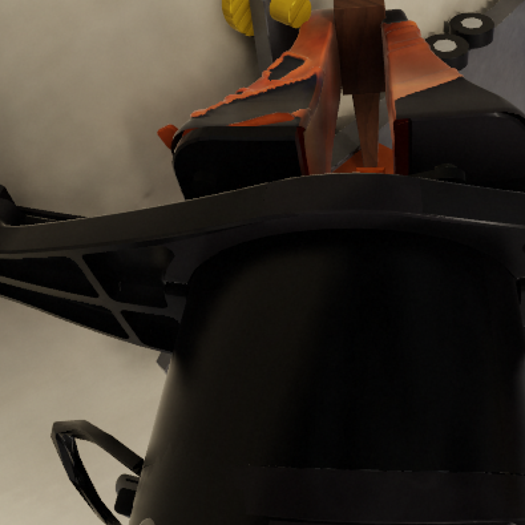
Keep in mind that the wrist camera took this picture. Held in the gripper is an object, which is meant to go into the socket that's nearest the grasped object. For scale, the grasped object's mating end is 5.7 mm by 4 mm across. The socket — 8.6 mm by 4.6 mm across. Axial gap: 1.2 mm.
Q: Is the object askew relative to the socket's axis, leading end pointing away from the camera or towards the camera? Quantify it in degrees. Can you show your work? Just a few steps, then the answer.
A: If it were straight, the object would be seen about 47° from end-on
It's seen about 40° from end-on
Its back end leans 47 - 40 = 7° towards the camera, so its leading end points away from the camera
Answer: 7° away
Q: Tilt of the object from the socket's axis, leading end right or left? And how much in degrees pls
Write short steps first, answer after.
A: Leading end at [370, 163]
50 mm back along its center line: [363, 56]
If it were straight, that would be at [363, 45]
The difference has a component of 1.1 px left
At about 3.28 px/mm, that's 1.1 / 3.28 = 0.3 mm
Its back end leans asin(0.3 / 50) = 0° that way
Answer: 0°
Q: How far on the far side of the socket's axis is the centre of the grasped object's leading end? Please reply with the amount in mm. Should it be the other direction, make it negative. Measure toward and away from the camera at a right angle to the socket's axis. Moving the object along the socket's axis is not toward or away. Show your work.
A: Leading end at [370, 163], socket at [370, 173]
Gap along the axis ≈ 1.2 mm
Pushed straight in, it lands at [370, 165]
Its miss has a component of 7.8 px away from the camera
Scale that way ≈ 1.9 px/mm
Offset = 7.8 / 1.9 = 4.1 mm
Answer: +4.1
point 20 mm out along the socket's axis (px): [368, 131]
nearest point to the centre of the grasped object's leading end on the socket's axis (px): [370, 171]
